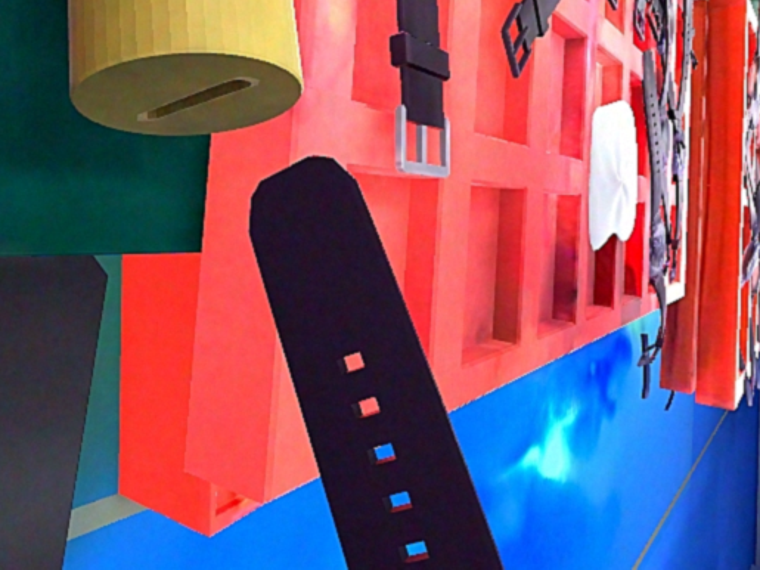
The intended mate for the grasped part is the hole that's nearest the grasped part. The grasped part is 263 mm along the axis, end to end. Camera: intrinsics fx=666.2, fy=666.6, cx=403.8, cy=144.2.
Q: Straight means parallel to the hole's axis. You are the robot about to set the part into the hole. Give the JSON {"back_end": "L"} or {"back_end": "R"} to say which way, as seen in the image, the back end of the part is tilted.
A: {"back_end": "R"}
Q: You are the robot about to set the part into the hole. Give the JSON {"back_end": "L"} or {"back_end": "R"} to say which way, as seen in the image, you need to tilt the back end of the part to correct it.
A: {"back_end": "L"}
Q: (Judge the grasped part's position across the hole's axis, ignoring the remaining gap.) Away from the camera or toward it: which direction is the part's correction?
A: Away from the camera.
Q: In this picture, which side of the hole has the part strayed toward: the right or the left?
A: It has strayed toward the right.
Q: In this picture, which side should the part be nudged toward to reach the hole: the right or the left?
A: It should be nudged toward the left.
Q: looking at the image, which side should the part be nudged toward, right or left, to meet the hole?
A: left
